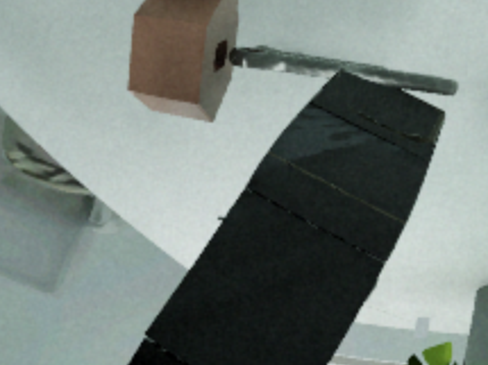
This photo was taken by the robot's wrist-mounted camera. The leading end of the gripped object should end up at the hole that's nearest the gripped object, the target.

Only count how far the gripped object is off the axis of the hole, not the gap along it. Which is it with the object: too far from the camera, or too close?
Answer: Too far from the camera, 3.2 mm.
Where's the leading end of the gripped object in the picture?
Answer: (229, 54)
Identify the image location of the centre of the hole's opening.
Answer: (221, 55)
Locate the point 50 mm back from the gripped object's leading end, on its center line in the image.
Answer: (442, 86)
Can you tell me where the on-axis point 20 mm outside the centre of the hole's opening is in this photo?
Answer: (308, 69)
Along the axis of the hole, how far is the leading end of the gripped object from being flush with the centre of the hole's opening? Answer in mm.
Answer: 1.1 mm
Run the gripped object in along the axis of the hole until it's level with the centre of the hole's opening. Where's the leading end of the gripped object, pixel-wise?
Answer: (224, 54)
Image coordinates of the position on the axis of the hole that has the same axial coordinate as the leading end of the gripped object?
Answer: (225, 55)
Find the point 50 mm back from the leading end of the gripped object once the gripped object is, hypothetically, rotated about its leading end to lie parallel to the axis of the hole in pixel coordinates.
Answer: (442, 88)
